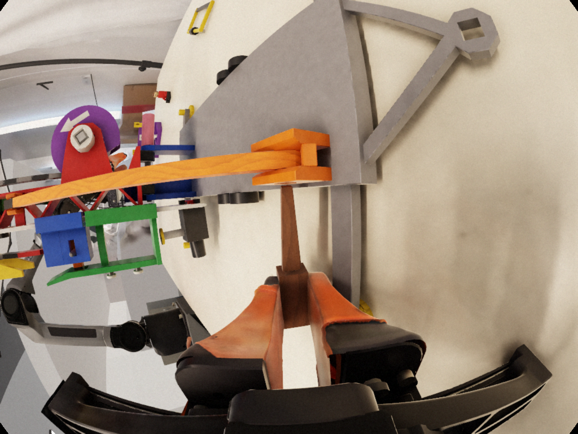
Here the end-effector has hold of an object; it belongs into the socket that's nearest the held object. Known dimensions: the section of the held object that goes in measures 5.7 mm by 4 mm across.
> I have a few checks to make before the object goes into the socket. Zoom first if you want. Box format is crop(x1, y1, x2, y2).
crop(240, 160, 340, 260)
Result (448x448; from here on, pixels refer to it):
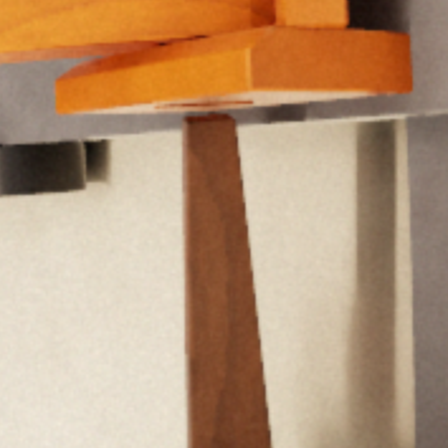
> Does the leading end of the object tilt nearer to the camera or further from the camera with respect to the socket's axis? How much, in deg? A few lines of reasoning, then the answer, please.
If it were straight, the object would be seen about 88° from end-on
It's seen about 97° from end-on
Its back end leans 97 - 88 = 9° further from the camera, so its leading end points nearer to the camera
So: 9° nearer
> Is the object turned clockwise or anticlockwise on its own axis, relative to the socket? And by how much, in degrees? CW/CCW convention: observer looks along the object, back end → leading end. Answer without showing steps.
10° clockwise
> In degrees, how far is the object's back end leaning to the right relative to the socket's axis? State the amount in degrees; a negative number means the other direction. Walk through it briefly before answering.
Leading end at (208, 117)
30 mm back along its center line: (226, 404)
If it were straight, that would be at (228, 418)
The difference has a component of 1.0 px to the left
At about 9.77 px/mm, that's 1.0 / 9.77 = 0.1 mm
Its back end leans asin(0.1 / 30) = 0° that way
So: 0
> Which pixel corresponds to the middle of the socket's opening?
(203, 103)
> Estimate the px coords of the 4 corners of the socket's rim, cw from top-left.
(158, 105), (248, 99), (247, 101), (161, 107)
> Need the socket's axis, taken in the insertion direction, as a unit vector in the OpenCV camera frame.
[-0.07, -0.99, -0.09]
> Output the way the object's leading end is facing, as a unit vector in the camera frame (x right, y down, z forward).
[-0.06, -0.97, -0.25]
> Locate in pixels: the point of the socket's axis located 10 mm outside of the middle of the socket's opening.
(210, 202)
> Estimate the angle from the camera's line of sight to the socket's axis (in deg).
87
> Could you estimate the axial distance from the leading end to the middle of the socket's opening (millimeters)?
1.5
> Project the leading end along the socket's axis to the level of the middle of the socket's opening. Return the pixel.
(207, 101)
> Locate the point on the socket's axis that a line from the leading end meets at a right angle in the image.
(204, 118)
